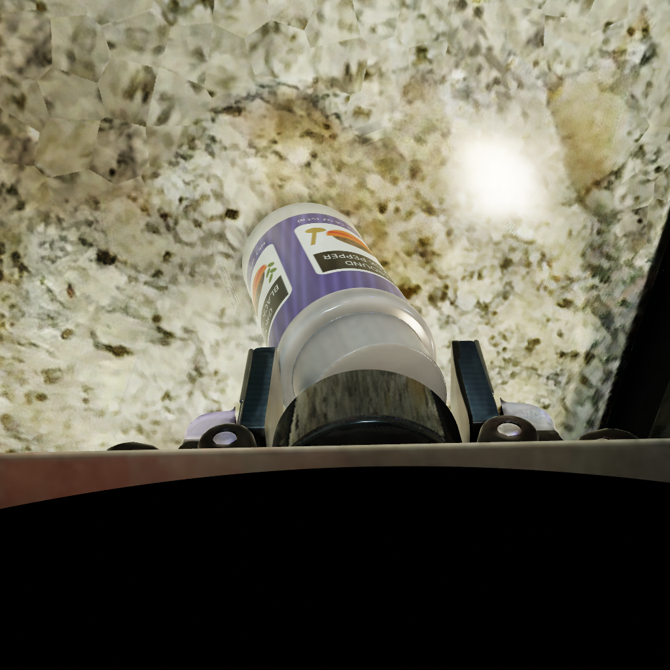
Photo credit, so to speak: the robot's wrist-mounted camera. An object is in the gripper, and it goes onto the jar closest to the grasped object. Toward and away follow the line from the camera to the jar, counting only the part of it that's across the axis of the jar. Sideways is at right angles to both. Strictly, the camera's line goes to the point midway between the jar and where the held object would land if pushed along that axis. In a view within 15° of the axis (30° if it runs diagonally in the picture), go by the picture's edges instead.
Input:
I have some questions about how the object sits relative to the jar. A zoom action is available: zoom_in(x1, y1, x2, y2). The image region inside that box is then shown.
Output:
zoom_in(210, 280, 550, 620)
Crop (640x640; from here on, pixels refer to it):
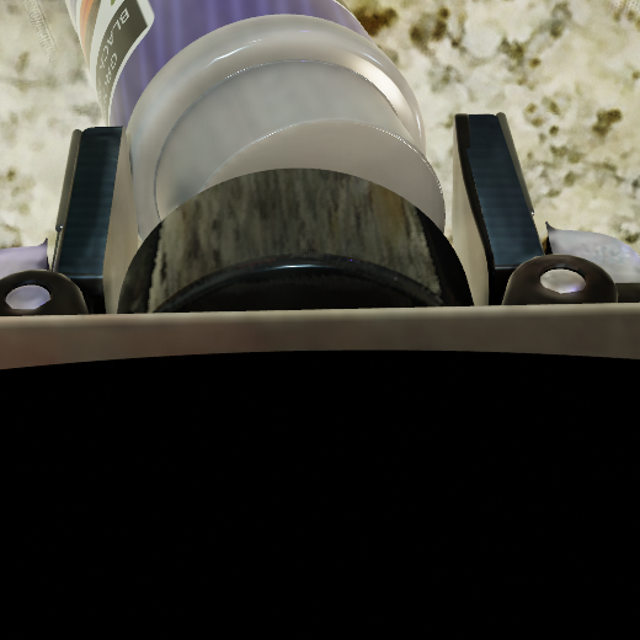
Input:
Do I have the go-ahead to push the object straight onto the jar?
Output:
No. Swing the object's rear end 11 degrees to the right and 8 degrees further from the camera, pivoting on its leading end. Move the object 7.2 mm to the right and 4.2 mm further from the camera. Then push it straight on.
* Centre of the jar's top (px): [315, 242]
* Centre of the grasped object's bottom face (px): [294, 325]
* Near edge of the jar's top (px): [265, 134]
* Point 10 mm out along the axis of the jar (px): [335, 282]
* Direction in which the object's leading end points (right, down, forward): [0.00, -0.41, 0.91]
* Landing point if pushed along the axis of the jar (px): [258, 242]
